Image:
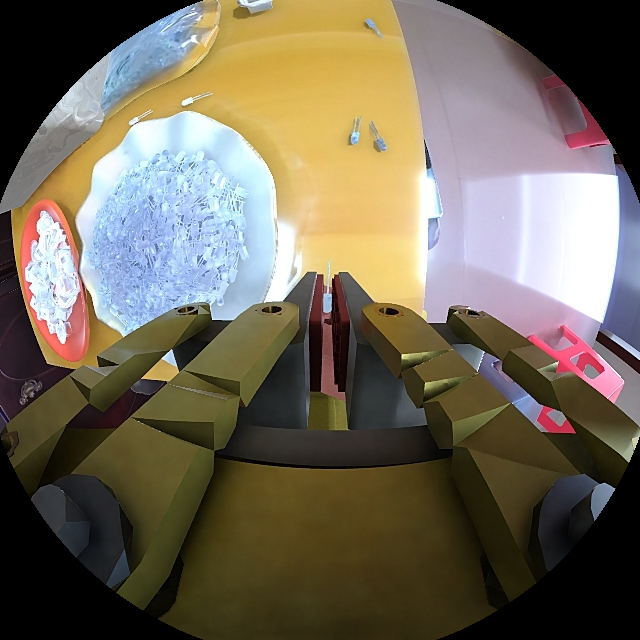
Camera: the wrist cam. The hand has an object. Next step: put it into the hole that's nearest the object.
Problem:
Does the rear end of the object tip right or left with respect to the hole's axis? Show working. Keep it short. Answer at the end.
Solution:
Leading end at [326, 312]
20 mm back along its center line: [328, 270]
If it were straight, that would be at [329, 278]
The difference has a component of 1.6 px left
At about 2.33 px/mm, that's 1.6 / 2.33 = 0.7 mm
Its rear end leans asin(0.7 / 20) = 2° that way, so its leading end points right
=> left
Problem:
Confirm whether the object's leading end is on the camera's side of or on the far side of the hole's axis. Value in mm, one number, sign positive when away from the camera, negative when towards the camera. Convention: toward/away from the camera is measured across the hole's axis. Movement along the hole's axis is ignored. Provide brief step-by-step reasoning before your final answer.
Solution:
Leading end at [326, 312], hole at [330, 319]
Gap along the axis ≈ 11.2 mm
Pushed straight in, it lands at [325, 328]
Its miss has a component of 9.1 px towards the camera
Scale that way ≈ 1.43 px/mm
Offset = 9.1 / 1.43 = 6.4 mm
=> -6.4
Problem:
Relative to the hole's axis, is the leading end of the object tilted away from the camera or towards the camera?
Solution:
towards
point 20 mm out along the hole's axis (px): [332, 289]
